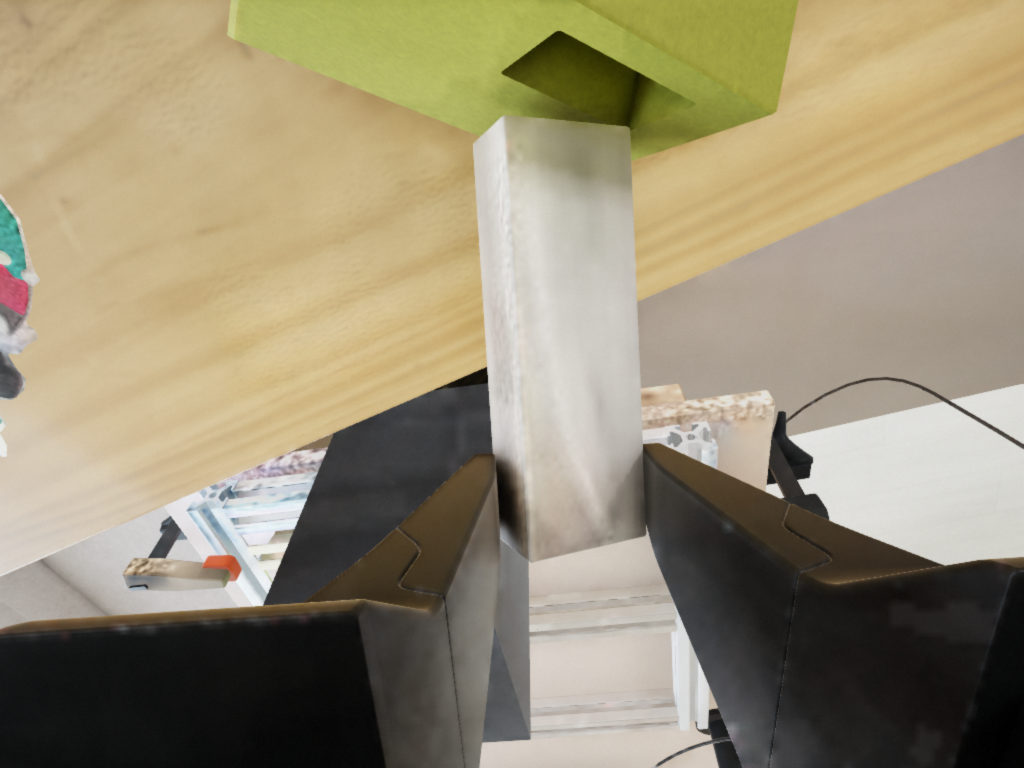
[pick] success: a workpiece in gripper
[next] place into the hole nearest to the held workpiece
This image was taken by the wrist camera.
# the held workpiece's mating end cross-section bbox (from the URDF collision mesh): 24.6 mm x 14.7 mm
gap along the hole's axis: 4.2 mm
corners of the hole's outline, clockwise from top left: (499, 73), (557, 28), (697, 104), (627, 132)
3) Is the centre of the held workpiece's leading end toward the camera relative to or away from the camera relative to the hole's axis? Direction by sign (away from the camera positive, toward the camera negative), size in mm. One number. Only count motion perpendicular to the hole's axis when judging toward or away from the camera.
10.7
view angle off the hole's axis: 64°
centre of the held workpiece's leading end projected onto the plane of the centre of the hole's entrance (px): (554, 111)
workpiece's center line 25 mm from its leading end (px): (557, 275)
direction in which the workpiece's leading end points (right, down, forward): [-0.06, -0.99, -0.09]
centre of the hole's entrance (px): (597, 88)
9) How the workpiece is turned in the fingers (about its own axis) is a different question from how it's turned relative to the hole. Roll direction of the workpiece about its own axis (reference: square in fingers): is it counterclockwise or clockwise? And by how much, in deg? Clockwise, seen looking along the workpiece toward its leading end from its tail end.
22° clockwise
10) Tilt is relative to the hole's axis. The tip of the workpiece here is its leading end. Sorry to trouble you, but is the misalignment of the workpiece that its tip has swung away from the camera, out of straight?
No
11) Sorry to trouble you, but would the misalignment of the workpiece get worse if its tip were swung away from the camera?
No
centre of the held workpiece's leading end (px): (550, 134)
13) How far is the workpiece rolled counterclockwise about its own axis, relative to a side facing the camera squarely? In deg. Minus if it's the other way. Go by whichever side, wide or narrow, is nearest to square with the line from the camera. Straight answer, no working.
-28
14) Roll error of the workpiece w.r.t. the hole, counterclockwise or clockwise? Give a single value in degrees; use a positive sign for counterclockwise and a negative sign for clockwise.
6
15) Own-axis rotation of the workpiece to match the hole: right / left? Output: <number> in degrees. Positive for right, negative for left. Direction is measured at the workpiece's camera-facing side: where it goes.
6
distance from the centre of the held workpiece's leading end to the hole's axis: 12.6 mm
